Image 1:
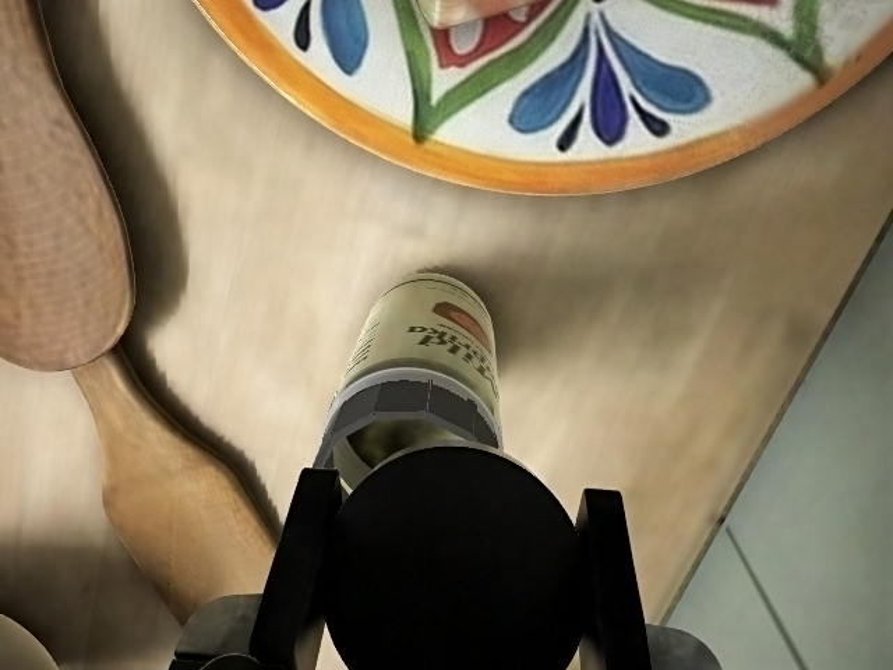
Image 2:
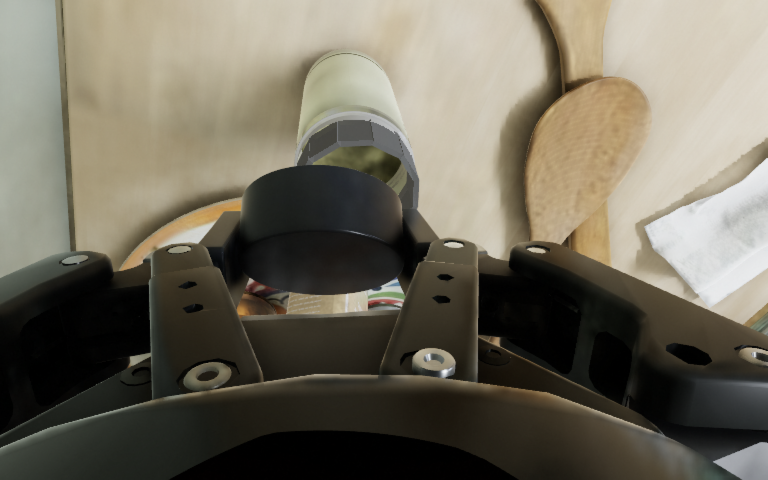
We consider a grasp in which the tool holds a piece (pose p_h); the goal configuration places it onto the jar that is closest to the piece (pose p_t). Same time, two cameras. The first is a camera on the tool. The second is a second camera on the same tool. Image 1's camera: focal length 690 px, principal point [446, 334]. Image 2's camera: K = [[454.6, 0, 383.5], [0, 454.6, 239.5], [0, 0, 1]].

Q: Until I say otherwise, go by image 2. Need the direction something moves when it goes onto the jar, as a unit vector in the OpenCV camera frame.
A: [-0.10, -0.60, 0.79]
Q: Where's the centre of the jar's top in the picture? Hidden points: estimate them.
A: [358, 197]
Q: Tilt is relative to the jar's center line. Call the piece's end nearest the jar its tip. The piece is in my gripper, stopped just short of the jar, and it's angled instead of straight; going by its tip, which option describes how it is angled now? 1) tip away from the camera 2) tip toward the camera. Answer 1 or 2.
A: 2
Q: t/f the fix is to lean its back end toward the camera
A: true
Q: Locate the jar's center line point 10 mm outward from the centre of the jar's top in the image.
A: [359, 213]
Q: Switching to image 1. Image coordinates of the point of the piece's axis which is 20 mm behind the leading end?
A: [454, 583]
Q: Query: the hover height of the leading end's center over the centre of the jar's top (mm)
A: 15.1 mm
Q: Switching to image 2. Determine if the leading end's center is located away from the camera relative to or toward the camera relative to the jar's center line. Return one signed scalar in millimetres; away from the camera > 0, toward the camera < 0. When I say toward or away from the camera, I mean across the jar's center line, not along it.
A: -5.1
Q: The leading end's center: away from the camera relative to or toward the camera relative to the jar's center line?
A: Toward
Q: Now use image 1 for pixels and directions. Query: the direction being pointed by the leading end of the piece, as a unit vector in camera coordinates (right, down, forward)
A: [0.00, 0.11, 0.99]
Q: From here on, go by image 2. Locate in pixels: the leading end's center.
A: [323, 210]
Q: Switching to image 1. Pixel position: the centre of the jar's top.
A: [404, 496]
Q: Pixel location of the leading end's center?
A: [454, 560]
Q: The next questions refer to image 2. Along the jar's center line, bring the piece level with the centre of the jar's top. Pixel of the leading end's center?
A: [324, 186]
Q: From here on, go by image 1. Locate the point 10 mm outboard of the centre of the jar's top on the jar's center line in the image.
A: [400, 523]
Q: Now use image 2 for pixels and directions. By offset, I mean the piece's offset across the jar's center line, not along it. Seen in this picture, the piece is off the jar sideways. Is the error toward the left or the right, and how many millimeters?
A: Toward the left, 11.6 mm
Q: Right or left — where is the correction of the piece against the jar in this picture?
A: Right
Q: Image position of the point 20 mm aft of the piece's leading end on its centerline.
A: [323, 269]
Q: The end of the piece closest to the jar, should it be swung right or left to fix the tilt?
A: It should be swung left.
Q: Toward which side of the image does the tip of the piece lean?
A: Right
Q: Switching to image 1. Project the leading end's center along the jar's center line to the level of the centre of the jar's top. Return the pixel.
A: [455, 517]
